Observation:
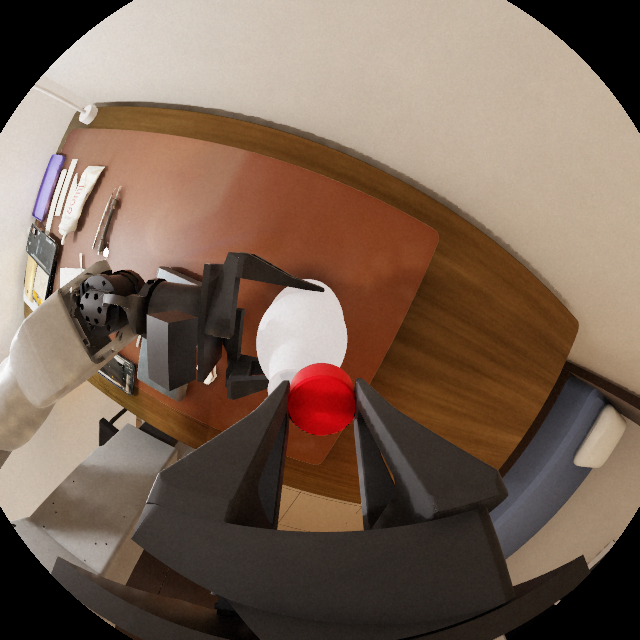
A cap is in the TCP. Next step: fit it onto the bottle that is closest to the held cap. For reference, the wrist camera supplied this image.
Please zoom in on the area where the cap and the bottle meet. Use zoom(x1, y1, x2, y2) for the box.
zoom(250, 310, 430, 490)
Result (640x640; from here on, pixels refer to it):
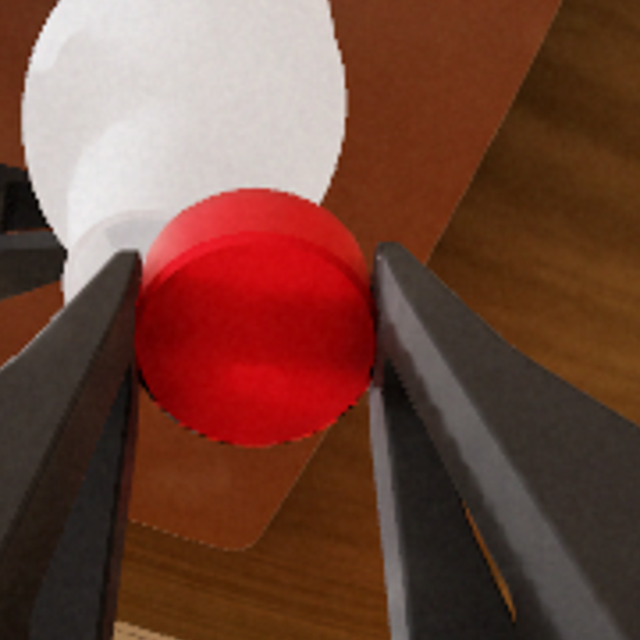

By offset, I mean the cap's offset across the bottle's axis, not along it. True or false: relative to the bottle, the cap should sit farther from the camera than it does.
True

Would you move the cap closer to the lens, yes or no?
No

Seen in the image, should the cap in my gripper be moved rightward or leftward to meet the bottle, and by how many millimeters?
Leftward, 14.3 mm

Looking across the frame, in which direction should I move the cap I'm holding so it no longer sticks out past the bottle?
To the left.

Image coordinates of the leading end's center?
x=254, y=293

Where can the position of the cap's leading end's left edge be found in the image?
x=139, y=283

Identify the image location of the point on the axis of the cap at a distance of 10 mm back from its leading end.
x=255, y=329

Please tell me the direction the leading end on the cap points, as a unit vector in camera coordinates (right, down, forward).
[-0.01, -0.18, 0.98]

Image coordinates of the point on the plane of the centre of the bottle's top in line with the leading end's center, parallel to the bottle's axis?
x=254, y=284
